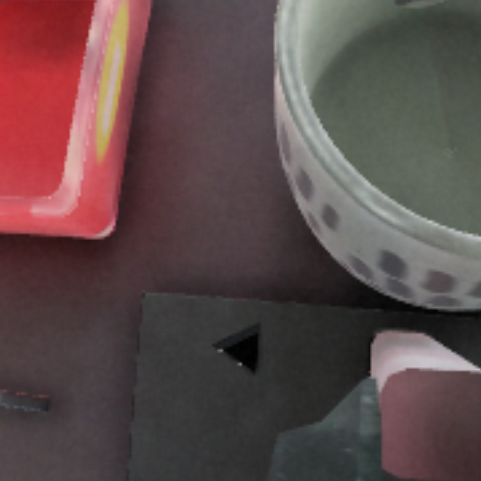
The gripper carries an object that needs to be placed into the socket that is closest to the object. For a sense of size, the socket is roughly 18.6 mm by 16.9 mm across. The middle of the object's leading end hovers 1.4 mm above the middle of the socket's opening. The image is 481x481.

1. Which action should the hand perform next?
Tilt the object's rear end 2.3 deg right and 7.1 deg up in the image, pivoting on its leading end. Then guide it straight in.

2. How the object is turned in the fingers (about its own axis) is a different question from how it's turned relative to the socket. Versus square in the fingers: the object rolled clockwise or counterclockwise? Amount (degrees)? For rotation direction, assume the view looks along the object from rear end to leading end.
1.0 deg clockwise
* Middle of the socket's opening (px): [402, 360]
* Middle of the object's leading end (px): [402, 360]
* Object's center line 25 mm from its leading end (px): [406, 368]
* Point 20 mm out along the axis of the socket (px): [409, 356]
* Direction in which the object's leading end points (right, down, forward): [0.03, -0.11, 0.99]
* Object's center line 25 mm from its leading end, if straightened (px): [411, 355]
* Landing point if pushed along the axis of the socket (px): [401, 360]
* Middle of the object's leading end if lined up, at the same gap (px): [402, 360]
